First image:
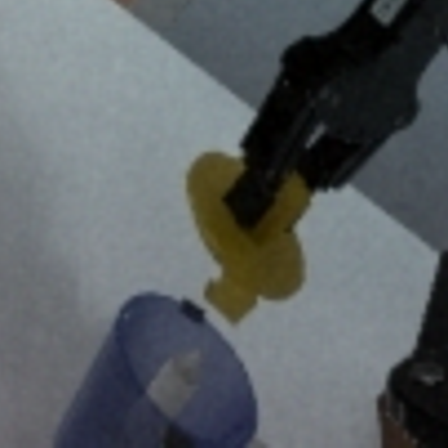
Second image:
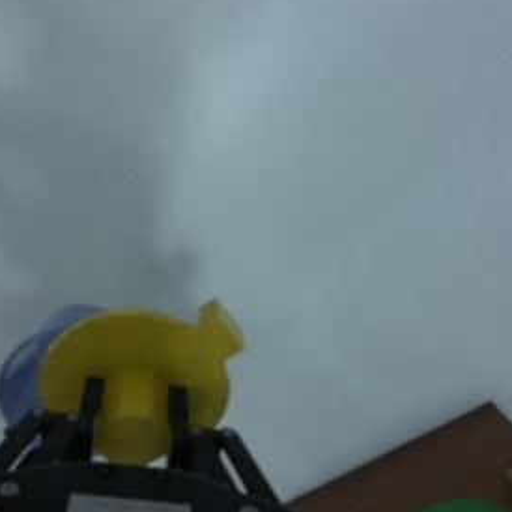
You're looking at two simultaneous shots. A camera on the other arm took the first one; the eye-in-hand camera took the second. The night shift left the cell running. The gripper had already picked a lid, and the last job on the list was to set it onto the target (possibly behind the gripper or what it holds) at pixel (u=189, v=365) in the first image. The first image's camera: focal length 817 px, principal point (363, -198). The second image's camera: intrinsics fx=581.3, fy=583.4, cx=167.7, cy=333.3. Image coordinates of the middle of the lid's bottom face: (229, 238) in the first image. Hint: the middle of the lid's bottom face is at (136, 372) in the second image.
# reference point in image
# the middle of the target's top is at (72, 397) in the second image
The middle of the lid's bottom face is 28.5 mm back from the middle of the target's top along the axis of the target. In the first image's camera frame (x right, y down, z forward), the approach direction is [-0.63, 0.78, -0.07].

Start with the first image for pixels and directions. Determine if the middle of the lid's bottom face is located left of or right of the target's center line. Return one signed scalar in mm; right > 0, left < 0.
-17.8
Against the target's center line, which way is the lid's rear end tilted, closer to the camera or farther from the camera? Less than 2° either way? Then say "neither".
closer
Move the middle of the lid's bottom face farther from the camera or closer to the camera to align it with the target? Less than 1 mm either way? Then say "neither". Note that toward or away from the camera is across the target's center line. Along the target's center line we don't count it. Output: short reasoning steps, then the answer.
The first image: leading end at (229, 238), target at (189, 365)
The second image: leading end at (136, 372), target at (72, 397)
Let g be the gap along the axis, d the offset away from the first image's camera, and s the offset to the right in the first image
s ≈ -17.8 mm
In the first image it looks 42.6 mm out along the axis: 0.88 g + 0.48 d + 0.01 s = 42.6
In the second image it looks 21.1 mm across the axis (right is positive): 0.83 d + 0.55 s = 21.1
Solving: g = 28.3 mm, d = 37.2 mm
Answer: closer
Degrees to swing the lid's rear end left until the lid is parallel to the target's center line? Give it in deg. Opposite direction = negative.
9
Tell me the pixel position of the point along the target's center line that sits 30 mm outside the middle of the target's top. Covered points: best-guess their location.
(239, 299)
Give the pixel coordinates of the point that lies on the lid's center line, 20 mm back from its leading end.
(263, 207)
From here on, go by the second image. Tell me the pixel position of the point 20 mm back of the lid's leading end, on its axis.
(133, 408)
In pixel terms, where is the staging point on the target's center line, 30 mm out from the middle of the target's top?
(63, 437)
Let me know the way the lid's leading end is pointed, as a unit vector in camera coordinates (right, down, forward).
[0.01, -0.59, 0.81]
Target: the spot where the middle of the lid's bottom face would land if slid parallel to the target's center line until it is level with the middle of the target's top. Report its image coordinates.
(138, 338)
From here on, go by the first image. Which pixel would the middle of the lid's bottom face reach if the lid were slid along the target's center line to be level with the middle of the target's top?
(187, 292)
